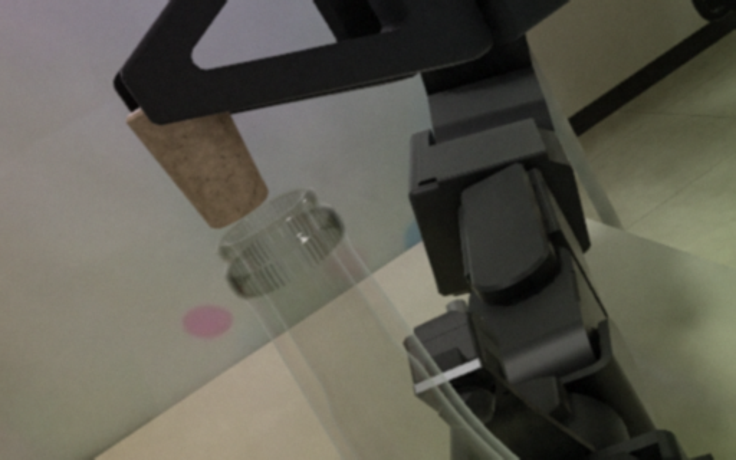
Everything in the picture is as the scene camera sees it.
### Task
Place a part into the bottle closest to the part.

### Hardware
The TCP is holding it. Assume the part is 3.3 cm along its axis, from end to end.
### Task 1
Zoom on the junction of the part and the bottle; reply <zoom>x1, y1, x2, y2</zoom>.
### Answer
<zoom>120, 70, 350, 300</zoom>
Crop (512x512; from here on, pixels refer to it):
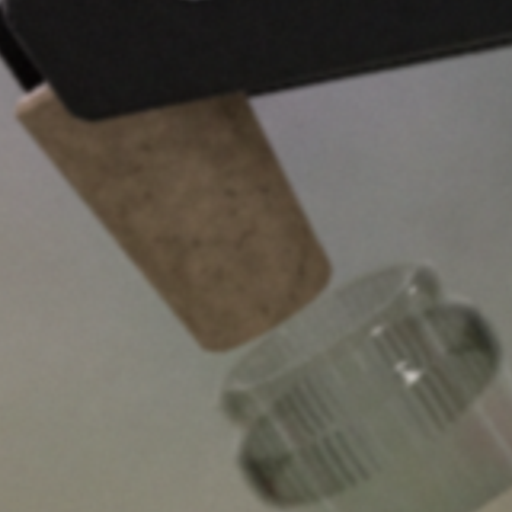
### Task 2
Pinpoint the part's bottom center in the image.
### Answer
[271, 314]
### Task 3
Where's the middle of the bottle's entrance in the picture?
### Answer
[318, 323]
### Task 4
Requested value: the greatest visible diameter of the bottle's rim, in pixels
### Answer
205
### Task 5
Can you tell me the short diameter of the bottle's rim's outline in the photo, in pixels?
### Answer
42
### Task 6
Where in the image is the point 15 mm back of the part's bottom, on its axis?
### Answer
[197, 198]
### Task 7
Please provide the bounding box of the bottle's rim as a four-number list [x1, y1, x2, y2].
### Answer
[231, 267, 405, 383]
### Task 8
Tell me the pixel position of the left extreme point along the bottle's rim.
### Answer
[231, 380]
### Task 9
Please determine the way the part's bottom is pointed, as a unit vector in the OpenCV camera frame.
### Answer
[0.50, 0.82, 0.28]
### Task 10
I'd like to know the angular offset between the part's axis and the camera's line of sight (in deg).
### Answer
79
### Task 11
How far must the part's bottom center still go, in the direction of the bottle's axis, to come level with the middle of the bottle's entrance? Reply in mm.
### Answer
2.6 mm
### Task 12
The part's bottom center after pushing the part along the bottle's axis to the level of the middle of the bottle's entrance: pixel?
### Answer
[284, 333]
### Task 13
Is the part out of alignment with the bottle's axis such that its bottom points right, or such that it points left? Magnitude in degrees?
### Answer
1° left
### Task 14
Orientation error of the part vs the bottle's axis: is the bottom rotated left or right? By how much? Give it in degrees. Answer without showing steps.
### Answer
1° left
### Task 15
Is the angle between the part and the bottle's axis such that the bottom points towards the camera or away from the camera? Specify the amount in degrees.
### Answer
0°
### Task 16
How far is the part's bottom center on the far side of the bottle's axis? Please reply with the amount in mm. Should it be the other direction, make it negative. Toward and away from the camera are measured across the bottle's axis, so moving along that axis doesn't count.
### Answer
5.8
